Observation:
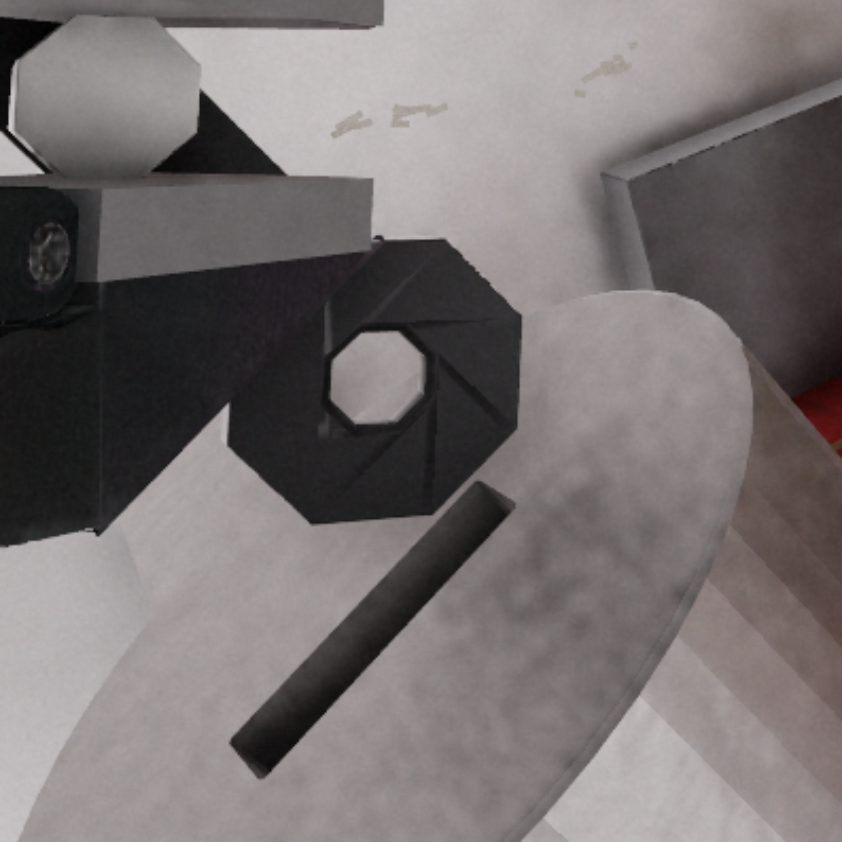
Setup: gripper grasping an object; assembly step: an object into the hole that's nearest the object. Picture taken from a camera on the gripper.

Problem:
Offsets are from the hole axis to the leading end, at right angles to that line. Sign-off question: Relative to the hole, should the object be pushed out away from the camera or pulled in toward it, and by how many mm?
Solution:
Out away from the camera, 1.0 mm

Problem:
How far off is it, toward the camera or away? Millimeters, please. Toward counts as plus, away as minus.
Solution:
+1.0 mm

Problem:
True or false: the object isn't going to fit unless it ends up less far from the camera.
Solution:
False

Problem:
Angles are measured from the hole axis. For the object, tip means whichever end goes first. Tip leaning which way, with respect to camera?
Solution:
Toward the camera.

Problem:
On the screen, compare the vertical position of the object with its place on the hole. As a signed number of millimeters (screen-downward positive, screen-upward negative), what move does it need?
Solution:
+15.3 mm
